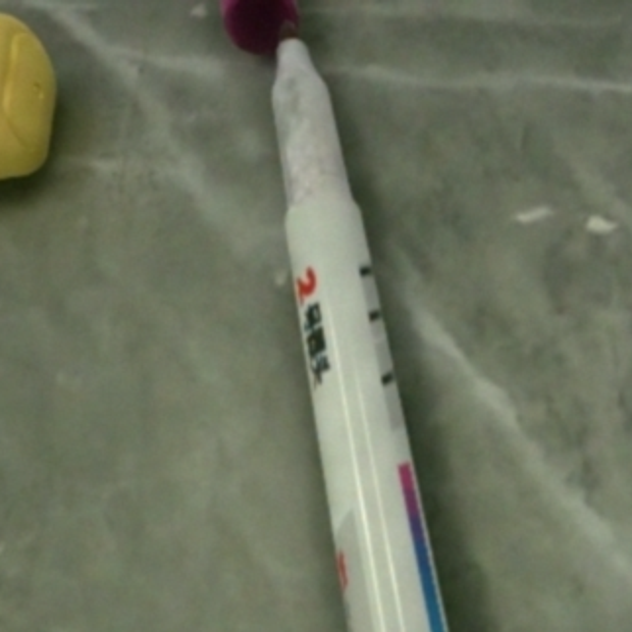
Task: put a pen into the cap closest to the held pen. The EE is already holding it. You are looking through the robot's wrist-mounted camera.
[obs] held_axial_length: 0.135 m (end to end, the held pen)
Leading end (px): (287, 23)
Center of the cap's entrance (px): (262, 23)
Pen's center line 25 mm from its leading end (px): (311, 158)
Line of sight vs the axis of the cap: 40°
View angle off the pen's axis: 38°
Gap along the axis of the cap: 0.9 mm
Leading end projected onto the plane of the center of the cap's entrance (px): (286, 19)
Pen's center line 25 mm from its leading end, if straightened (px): (315, 162)
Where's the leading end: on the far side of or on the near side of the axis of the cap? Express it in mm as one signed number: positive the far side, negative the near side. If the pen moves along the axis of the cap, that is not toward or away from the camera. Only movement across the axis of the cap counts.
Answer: -0.1
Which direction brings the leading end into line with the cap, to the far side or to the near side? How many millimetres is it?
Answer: 0.1 mm to the far side
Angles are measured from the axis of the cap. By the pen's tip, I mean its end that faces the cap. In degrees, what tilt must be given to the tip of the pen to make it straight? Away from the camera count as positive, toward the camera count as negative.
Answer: -2°
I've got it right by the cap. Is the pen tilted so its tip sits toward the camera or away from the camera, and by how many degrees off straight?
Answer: Tip away from the camera, 2°
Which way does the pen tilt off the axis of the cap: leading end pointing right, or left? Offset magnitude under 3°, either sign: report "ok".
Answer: ok
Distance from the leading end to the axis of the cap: 3.5 mm
